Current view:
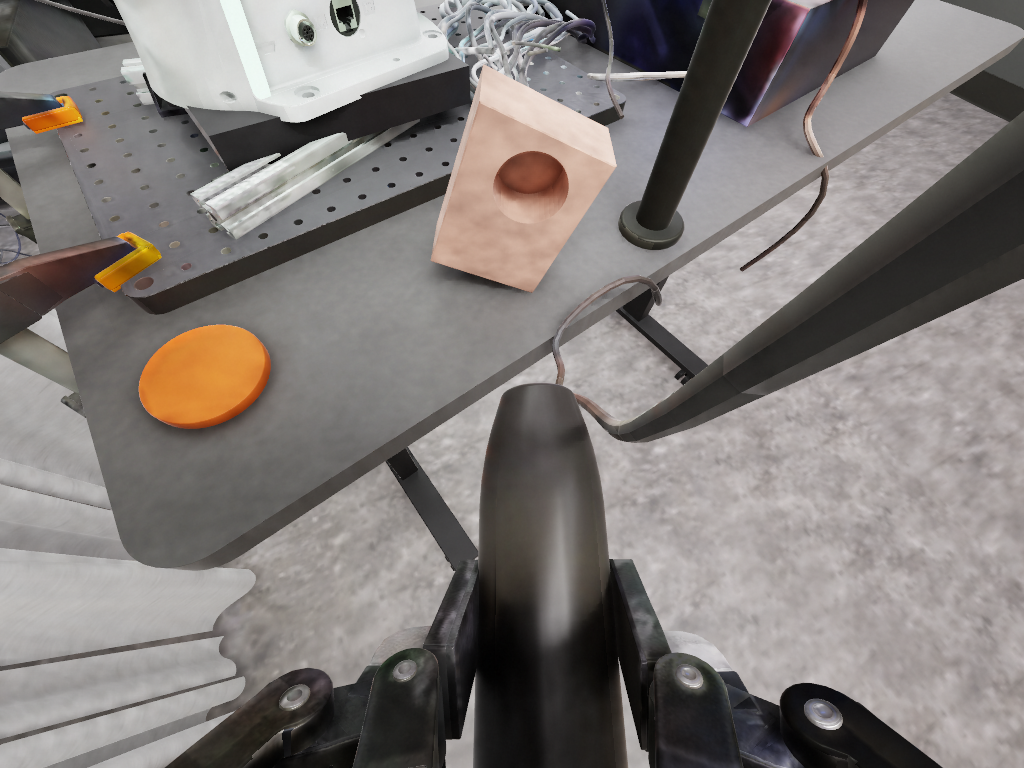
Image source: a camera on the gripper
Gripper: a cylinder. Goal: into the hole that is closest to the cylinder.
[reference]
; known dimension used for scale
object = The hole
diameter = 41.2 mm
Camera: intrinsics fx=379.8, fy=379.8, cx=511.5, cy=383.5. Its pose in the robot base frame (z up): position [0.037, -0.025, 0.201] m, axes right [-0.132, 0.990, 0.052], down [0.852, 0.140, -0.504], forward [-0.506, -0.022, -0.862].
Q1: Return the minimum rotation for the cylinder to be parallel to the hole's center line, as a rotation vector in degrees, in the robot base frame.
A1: [1, -9, -1]

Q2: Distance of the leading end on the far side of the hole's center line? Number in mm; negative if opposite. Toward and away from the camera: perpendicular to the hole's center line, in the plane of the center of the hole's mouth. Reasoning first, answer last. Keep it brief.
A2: Leading end at (537, 393), hole at (530, 190)
Gap along the axis ≈ 129.4 mm
Pushed straight in, it lands at (531, 176)
Its miss has a component of 14.1 px to the near side
Scale that way ≈ 1.81 px/mm
Offset = 14.1 / 1.81 = 7.8 mm
Answer: -7.8

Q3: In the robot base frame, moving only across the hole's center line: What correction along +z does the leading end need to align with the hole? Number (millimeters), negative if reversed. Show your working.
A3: Move right ≈ -0.6 mm, along [-0.12, 0.99, 0.12]
Move to the far side ≈ 7.8 mm, along [-0.01, 0.12, -0.99]
z: -0.6 × 0.12 + 7.8 × -0.99 = -7.8 mm
Answer: -7.8

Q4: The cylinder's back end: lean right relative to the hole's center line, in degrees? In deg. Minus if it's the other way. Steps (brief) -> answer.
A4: Leading end at (537, 393)
50 mm back along its center line: (541, 548)
If it were straight, that would be at (541, 547)
The difference has a component of 0.1 px left
At about 3.42 px/mm, that's 0.1 / 3.42 = 0.0 mm
Its back end leans asin(0.0 / 50) = 0° that way
Answer: 0

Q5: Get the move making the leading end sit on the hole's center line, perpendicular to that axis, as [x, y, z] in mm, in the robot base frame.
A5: [0.0, 0.4, -7.8]

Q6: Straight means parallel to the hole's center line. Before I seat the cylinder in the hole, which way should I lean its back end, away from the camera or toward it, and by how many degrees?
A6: Toward the camera, by 10 degrees.

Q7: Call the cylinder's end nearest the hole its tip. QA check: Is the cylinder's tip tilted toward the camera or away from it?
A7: The tip is tilted 10° toward the camera.

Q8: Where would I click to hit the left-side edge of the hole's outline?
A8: (492, 192)

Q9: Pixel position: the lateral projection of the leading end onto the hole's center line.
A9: (536, 403)
